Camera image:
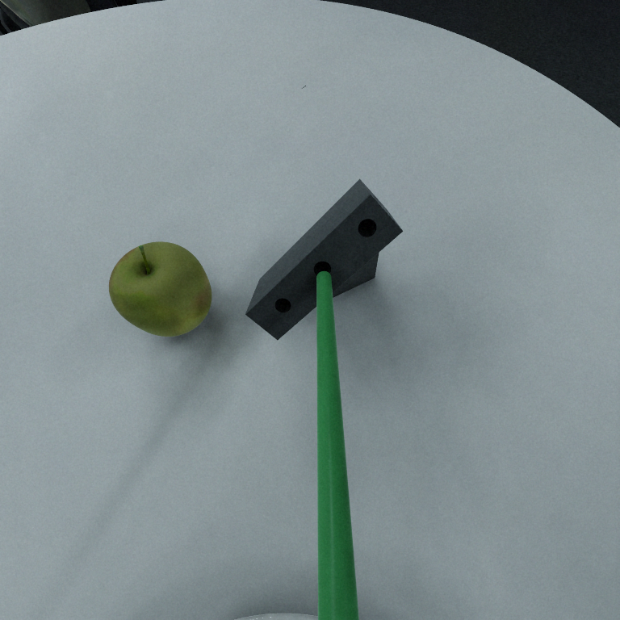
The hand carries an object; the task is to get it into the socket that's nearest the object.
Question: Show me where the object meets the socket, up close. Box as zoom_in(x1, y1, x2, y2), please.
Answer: zoom_in(260, 220, 360, 320)
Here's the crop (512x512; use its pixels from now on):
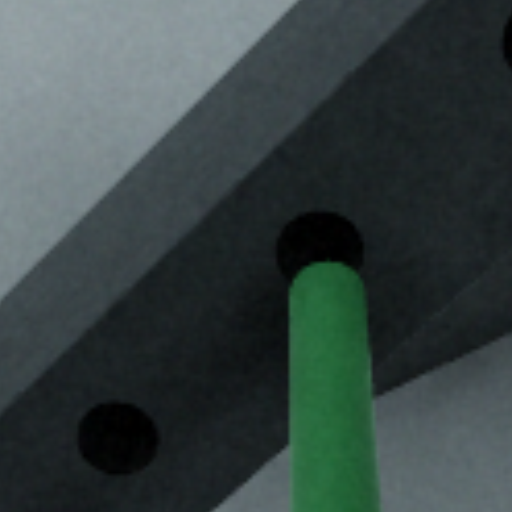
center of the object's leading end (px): [327, 295]
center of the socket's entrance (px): [319, 252]
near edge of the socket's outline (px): [319, 210]
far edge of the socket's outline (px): [319, 293]
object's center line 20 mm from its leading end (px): [331, 395]
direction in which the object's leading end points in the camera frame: [0.01, -0.55, 0.83]
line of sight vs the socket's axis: 22 degrees
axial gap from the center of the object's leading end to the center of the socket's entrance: 5 mm
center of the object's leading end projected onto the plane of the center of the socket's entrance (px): [326, 275]
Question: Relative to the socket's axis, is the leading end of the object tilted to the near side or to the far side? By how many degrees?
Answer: 4 degrees to the near side
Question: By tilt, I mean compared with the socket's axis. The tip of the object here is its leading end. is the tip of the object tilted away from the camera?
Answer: no
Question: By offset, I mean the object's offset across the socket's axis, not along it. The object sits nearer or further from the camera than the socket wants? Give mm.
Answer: Further, 3 mm.
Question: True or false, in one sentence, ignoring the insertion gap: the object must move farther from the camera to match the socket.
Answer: False, it must not move farther from the camera.
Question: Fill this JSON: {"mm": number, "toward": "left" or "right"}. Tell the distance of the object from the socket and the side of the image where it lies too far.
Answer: {"mm": 1, "toward": "right"}
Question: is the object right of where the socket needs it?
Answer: yes
